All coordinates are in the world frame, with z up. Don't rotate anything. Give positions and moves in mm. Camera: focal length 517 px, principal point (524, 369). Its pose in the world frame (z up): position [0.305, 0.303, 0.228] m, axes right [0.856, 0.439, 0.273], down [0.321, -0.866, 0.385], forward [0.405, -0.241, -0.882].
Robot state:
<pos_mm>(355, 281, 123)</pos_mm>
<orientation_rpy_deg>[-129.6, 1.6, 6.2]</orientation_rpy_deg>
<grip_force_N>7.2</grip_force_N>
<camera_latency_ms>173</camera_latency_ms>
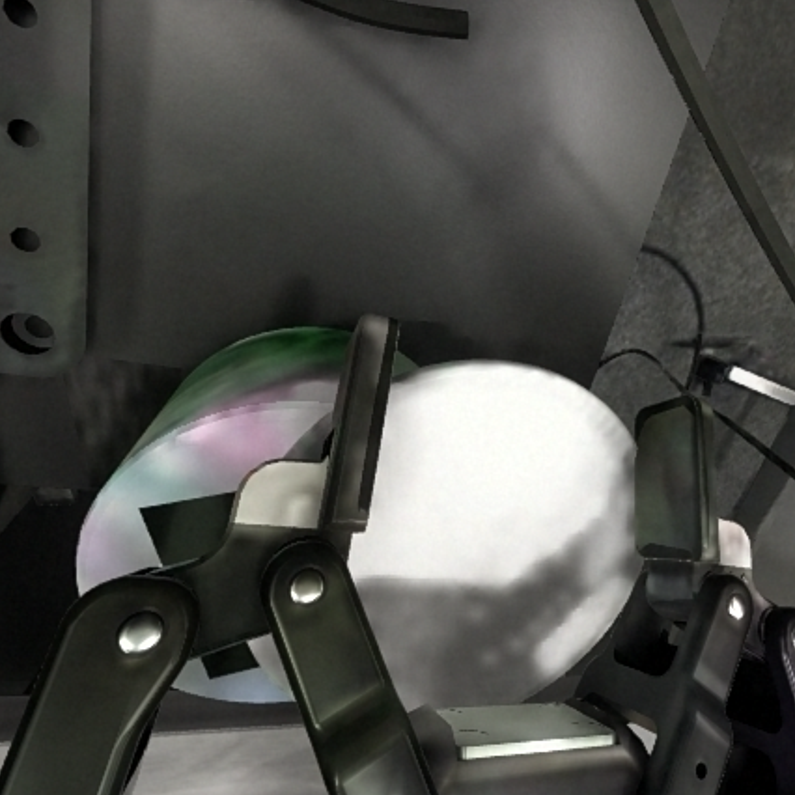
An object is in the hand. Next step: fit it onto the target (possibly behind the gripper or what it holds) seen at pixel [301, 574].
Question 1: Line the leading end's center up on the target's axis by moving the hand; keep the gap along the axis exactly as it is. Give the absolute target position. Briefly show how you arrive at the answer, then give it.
Now at (355, 281, 123)
Move by (-34, -26, 0)
x: 355 - 34 = 321
y: 281 - 26 = 255
z: 123 + 0 = 123
Answer: (321, 255, 123)

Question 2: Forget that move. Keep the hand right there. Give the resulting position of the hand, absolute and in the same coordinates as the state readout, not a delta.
(355, 281, 123)
